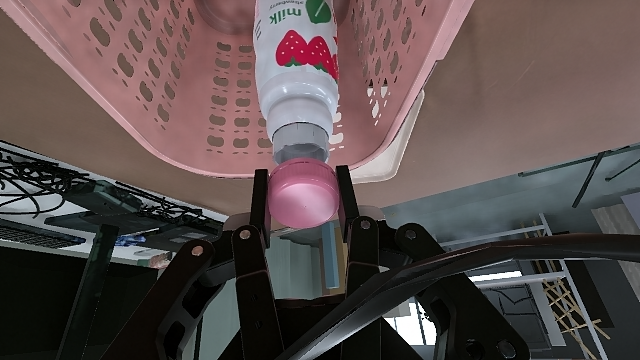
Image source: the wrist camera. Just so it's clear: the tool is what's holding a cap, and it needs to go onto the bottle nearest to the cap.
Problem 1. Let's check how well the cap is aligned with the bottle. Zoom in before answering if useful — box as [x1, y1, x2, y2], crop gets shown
[250, 80, 390, 220]
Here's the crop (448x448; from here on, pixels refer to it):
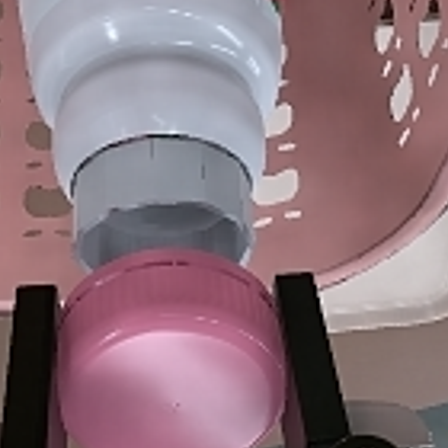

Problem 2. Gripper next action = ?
Tilt the cap's rear end 22.6 deg to the far side, pivoting on its leading end. Then slide it straight on.
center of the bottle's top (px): [164, 251]
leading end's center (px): [169, 338]
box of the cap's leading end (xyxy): [56, 248, 280, 415]
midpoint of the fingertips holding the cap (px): [167, 314]
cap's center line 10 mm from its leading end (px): [172, 377]
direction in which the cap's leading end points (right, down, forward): [-0.09, -0.65, 0.75]
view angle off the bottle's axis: 59.2 deg
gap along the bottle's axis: 18.2 mm
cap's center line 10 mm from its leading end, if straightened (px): [172, 390]
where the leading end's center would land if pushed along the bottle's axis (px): [165, 251]
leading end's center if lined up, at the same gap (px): [168, 339]
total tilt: 22.6 deg
